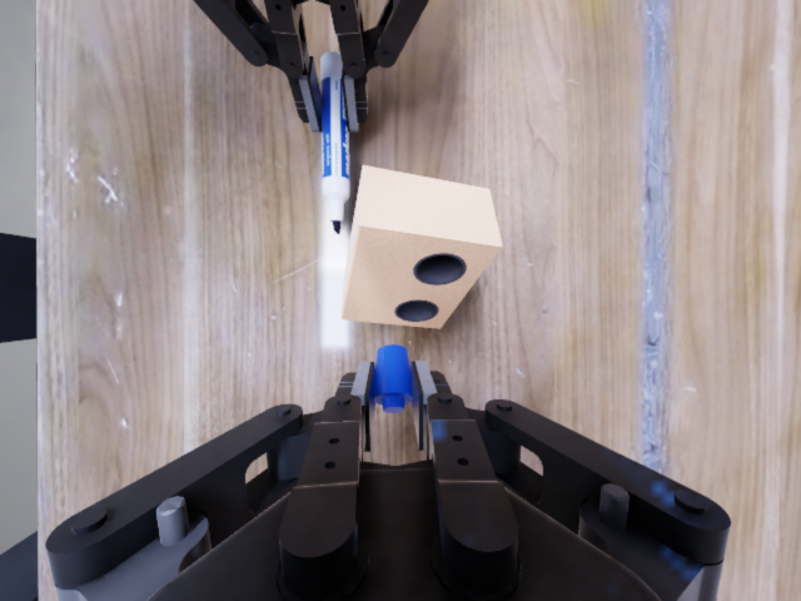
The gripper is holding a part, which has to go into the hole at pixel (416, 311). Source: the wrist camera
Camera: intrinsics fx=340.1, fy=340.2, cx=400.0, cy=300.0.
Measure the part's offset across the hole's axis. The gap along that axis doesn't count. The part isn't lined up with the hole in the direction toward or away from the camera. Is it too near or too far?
Too near

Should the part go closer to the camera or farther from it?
Farther

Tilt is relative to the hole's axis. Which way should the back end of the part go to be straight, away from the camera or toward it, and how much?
Away from the camera, 4 degrees.

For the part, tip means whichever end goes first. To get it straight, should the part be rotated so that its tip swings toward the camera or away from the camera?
Toward the camera
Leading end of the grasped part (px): [392, 351]
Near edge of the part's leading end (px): [391, 344]
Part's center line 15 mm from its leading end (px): [393, 381]
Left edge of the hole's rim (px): [397, 311]
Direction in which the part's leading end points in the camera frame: [-0.03, -0.82, 0.58]
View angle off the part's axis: 63°
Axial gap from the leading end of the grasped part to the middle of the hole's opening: 26 mm
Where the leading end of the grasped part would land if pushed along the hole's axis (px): [392, 305]
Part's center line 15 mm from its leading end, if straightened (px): [392, 381]
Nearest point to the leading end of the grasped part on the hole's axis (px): [418, 356]
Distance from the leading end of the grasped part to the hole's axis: 15 mm
